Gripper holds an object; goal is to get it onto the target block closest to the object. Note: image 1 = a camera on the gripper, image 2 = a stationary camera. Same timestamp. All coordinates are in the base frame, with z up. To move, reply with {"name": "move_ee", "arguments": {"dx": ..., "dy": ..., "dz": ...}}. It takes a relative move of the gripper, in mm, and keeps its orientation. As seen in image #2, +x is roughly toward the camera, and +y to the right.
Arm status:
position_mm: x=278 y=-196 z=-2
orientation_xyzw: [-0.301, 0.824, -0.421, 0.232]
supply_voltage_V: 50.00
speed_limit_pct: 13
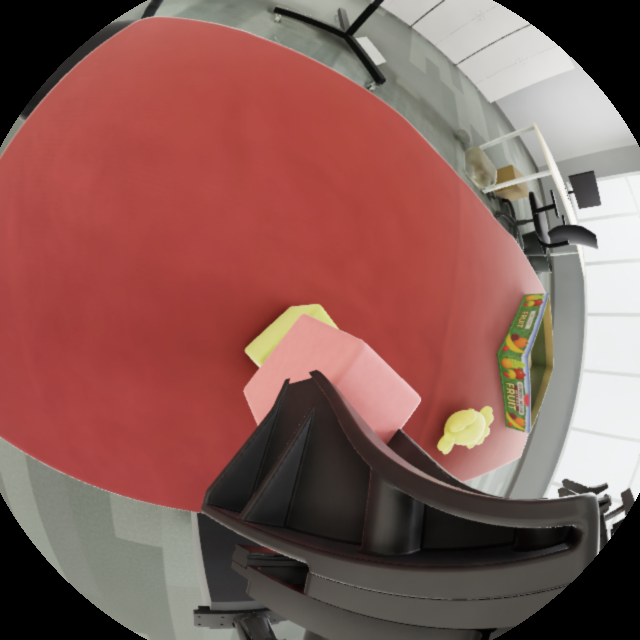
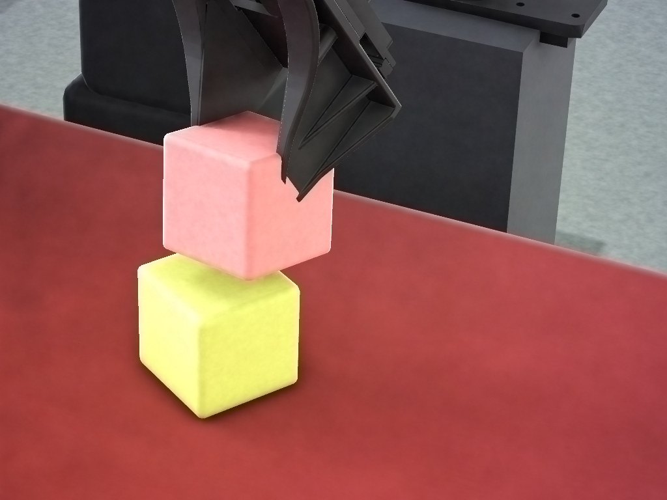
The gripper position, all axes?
x=278 y=-196 z=-2
